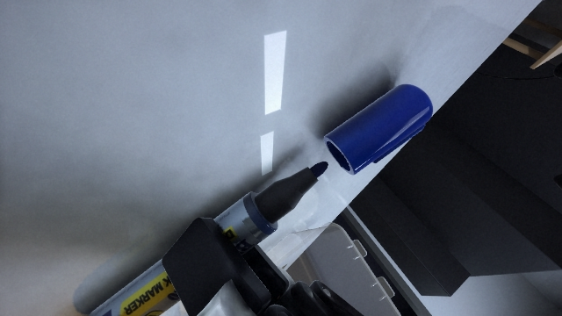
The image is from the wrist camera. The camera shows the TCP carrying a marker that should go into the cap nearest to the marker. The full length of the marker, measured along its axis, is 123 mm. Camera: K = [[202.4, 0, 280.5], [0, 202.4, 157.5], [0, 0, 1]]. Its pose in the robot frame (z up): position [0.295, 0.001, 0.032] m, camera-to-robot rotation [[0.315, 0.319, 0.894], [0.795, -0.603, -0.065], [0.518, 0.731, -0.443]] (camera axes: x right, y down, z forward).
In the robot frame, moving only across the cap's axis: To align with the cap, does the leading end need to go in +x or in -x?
-x
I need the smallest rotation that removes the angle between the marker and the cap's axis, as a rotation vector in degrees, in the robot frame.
[0, 0, -5]
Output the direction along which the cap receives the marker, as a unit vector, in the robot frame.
[0.07, 1.00, 0.00]
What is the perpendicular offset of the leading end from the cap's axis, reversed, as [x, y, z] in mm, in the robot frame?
[-2.9, 0.2, 1.2]
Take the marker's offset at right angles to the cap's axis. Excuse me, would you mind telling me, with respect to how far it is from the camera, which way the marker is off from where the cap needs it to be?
Too far from the camera
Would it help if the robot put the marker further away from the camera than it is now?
No
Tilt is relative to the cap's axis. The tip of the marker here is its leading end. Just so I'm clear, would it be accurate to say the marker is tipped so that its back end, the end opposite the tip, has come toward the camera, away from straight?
No
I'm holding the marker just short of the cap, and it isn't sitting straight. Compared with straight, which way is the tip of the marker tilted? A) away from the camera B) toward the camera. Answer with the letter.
B
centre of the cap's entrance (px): (338, 156)
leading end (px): (327, 162)
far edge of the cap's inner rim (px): (334, 158)
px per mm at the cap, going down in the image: 2.7
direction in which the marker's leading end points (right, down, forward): [0.79, -0.61, -0.08]
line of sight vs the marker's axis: 85°
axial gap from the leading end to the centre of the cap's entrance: 3.9 mm
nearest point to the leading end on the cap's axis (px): (329, 162)
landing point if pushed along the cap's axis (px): (336, 156)
